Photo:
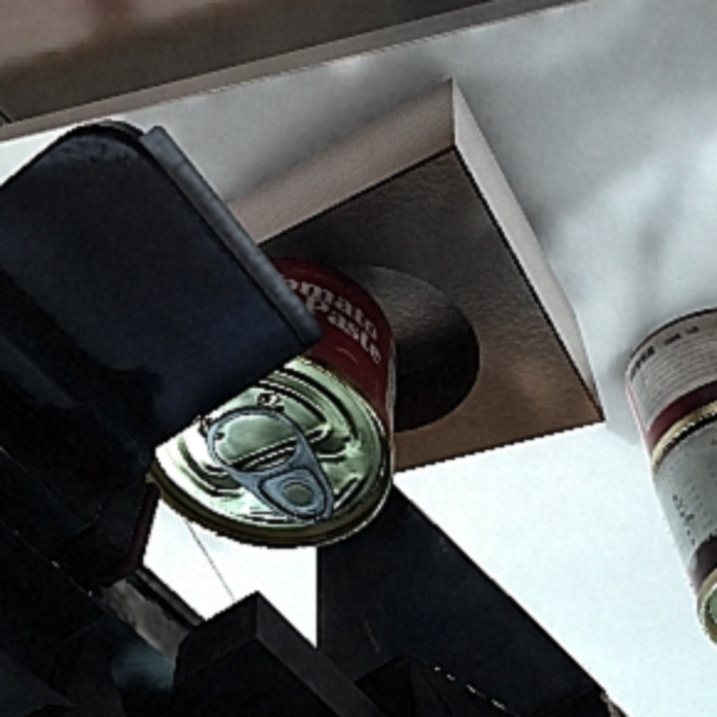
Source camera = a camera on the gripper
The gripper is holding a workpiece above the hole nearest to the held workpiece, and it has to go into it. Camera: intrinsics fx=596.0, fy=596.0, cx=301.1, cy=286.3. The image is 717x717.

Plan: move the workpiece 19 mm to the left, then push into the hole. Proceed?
No. That move goes the wrong way. Swing the workpiece's tail end 6° away from the viewer, pivoting on its leading end. Shift the workpiece 19 mm to the right. Then guide it straight in.
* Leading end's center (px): (291, 346)
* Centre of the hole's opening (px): (364, 358)
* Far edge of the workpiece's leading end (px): (277, 422)
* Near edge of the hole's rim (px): (390, 269)
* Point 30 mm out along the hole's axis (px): (350, 450)
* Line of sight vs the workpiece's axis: 37°
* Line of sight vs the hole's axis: 42°
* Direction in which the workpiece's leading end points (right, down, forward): [0.17, -0.48, 0.86]
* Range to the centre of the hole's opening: 15.5 cm
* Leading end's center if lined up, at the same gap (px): (363, 368)
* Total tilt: 6°
